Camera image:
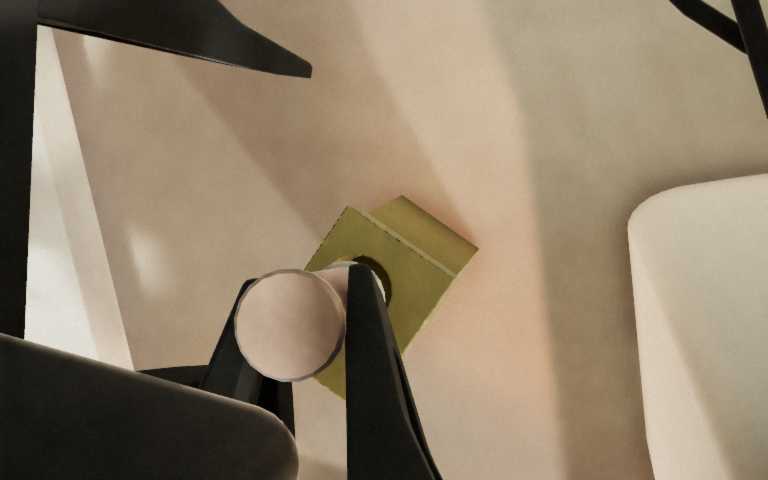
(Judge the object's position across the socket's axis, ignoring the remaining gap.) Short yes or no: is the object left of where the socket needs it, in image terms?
No
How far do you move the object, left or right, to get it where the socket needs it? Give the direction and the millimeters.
3.2 mm left
